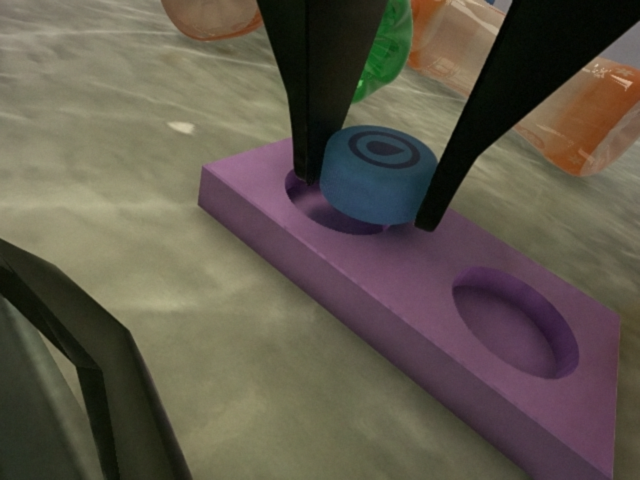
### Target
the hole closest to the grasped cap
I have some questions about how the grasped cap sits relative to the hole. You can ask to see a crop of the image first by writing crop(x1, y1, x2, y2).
crop(250, 70, 530, 350)
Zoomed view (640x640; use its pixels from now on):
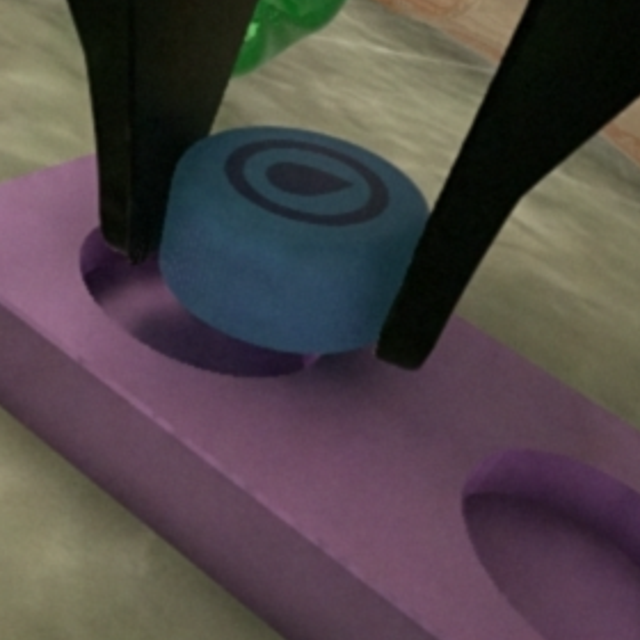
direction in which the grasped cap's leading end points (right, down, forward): [-0.13, 0.73, 0.67]
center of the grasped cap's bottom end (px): (281, 273)
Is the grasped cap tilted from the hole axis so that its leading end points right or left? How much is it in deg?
9 degrees right
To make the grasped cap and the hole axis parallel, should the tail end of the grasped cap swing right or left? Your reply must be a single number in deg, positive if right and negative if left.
9
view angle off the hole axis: 58 degrees
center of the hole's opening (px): (207, 287)
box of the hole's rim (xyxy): [79, 212, 329, 377]
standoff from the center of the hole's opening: 4 mm
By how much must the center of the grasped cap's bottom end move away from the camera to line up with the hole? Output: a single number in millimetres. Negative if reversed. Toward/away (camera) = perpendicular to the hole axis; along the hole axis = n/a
-4
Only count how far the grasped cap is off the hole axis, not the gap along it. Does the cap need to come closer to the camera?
Yes.
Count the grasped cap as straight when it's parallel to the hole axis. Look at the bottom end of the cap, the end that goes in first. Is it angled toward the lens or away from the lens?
away
